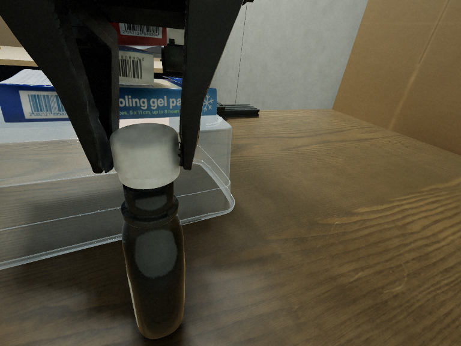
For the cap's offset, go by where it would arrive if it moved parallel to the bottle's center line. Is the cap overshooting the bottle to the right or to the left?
right
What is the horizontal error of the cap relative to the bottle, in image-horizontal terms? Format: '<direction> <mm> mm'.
right 1.1 mm
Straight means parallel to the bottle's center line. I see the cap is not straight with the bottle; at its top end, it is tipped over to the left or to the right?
It is tipped to the left.
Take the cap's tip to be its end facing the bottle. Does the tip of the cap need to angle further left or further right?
Further left
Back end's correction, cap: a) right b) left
a
